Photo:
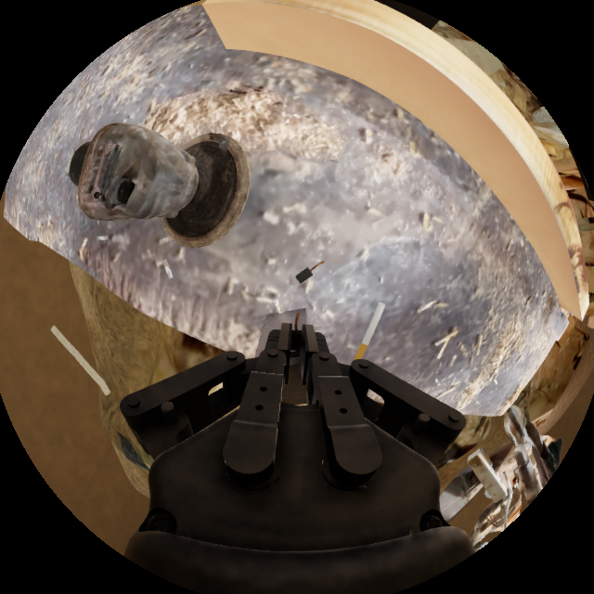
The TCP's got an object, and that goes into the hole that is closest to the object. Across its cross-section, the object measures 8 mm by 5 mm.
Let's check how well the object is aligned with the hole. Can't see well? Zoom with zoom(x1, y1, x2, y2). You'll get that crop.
zoom(230, 300, 330, 400)
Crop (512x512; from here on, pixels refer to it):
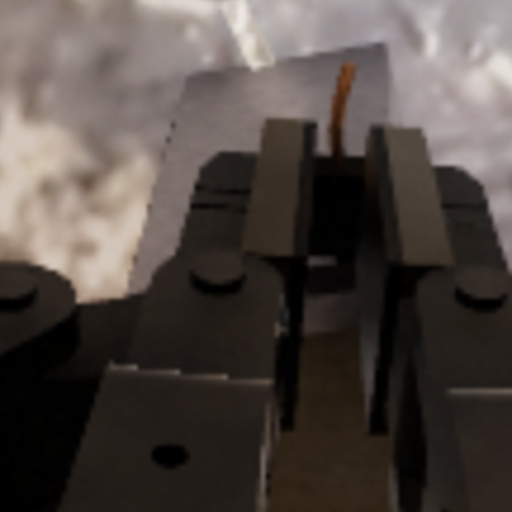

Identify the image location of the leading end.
(331, 248)

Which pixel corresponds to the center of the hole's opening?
(335, 277)

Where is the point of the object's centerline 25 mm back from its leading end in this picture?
(346, 92)

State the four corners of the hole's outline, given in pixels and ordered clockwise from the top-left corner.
(301, 267), (371, 257), (372, 288), (299, 298)

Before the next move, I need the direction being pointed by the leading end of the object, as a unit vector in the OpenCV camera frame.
[-0.08, 0.90, 0.43]

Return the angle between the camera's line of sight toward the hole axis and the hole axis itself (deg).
53 degrees

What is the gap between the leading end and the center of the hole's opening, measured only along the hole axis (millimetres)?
3 mm

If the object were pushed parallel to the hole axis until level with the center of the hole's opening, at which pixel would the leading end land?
(335, 264)

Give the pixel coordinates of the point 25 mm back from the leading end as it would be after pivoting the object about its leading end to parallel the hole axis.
(293, 90)

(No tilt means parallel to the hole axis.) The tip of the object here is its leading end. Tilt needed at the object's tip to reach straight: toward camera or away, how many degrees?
Toward, 5°

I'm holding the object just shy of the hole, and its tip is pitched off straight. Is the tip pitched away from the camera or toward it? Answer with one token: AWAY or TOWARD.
AWAY

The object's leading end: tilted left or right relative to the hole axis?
Left

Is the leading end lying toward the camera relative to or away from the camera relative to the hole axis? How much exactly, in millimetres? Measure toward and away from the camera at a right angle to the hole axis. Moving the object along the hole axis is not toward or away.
Away, 3 mm

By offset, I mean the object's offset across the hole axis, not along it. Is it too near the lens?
No

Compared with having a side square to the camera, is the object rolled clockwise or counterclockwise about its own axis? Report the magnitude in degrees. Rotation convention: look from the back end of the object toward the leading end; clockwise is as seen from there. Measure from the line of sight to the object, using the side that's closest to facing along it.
Unclear from this view: probably between 15 degrees clockwise and 17 degrees counterclockwise. I'd look again from closer, or from another side.

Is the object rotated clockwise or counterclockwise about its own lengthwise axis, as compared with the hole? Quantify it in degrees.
Can't tell exactly from this view: somewhere between 14 degrees clockwise and 18 degrees counterclockwise. I'd look again from closer, or from another side.

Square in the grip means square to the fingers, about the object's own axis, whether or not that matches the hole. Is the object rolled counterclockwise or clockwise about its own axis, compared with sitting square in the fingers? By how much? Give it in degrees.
Can't tell exactly from this view: somewhere between 14 degrees clockwise and 18 degrees counterclockwise. A closer look or another angle would help.
